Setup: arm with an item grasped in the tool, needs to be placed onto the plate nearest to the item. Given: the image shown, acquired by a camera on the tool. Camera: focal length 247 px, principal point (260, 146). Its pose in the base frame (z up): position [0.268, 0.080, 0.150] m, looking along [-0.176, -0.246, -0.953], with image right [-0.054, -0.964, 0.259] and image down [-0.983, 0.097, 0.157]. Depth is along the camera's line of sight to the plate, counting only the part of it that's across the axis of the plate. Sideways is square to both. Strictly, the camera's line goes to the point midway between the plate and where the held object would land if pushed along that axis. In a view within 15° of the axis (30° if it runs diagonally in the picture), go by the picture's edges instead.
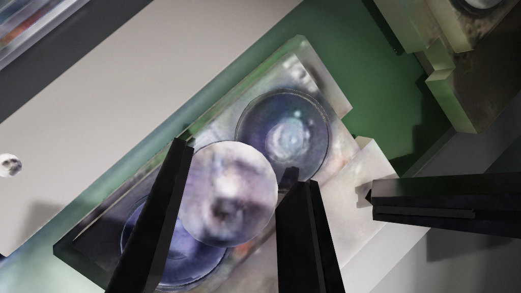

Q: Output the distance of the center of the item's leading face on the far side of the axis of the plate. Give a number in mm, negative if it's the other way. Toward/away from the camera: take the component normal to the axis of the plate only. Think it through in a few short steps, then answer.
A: Leading end at (230, 193), plate at (234, 191)
Gap along the axis ≈ 7.7 mm
Pushed straight on, it lands at (227, 187)
Its miss has a component of 6.6 px to the near side
Scale that way ≈ 2.04 px/mm
Offset = 6.6 / 2.04 = 3.2 mm
Answer: -3.2
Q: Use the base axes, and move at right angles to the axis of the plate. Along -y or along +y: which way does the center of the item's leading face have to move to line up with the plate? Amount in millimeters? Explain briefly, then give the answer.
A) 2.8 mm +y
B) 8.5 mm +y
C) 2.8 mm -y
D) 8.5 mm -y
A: Move right ≈ 1.9 mm, along [0.32, -0.95, 0.00]
Move to the far side ≈ 3.2 mm, along [-0.95, -0.32, 0.00]
y: 1.9 × -0.95 + 3.2 × -0.32 = -2.8 mm
Answer: C
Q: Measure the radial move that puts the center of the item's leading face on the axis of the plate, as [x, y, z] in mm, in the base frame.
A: [-2.4, -2.9, 0.0]
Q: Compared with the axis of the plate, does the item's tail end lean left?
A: no
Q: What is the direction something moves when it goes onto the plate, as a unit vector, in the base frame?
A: [0.00, 0.00, -1.00]
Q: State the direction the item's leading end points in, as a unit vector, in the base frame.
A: [-0.21, 0.13, -0.97]
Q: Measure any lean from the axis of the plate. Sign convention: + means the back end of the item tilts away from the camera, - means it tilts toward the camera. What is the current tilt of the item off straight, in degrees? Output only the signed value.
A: -9
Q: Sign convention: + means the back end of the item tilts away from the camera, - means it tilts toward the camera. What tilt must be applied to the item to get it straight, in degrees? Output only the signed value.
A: +9
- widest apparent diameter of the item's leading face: 108 px
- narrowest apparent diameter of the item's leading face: 101 px
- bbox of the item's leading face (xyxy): [174, 140, 277, 247]
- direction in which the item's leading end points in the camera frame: [-0.37, 0.07, 0.93]
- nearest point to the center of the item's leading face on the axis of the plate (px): (237, 197)
